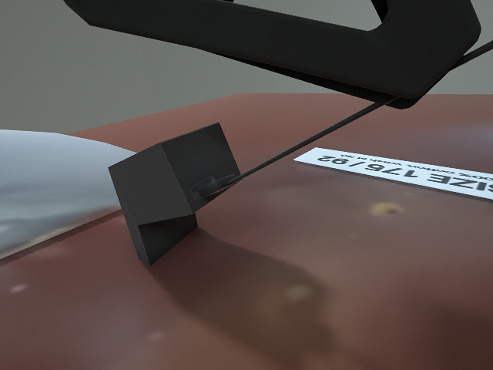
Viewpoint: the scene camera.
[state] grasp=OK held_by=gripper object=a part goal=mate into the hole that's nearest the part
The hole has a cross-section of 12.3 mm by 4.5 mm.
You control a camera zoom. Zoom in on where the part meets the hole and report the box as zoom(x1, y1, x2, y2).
zoom(150, 120, 310, 280)
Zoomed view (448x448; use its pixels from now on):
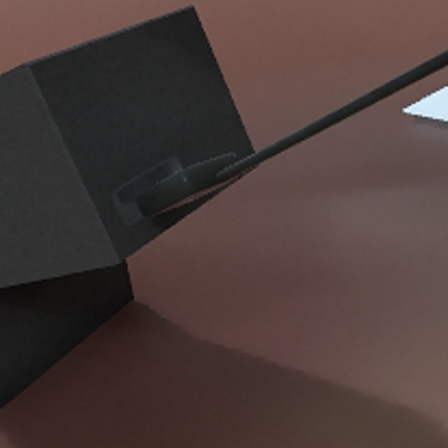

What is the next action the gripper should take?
Tilt the part's rear end 9° down in the image and 5° farther from the camera, pivoting on its leading end. Roll it 9° counterclockwise, as seen from its rear end. Move the part 1.6 mm up in the image. Then slide it straight in.

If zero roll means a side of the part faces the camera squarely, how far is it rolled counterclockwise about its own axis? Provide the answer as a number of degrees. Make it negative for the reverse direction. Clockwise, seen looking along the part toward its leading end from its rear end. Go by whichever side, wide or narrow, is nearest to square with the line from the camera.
-6
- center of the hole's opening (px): (152, 189)
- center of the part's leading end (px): (163, 199)
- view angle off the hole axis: 45°
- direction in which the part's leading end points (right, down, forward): [-0.67, 0.33, 0.66]
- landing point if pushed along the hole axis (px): (155, 201)
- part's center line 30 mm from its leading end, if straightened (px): (355, 149)
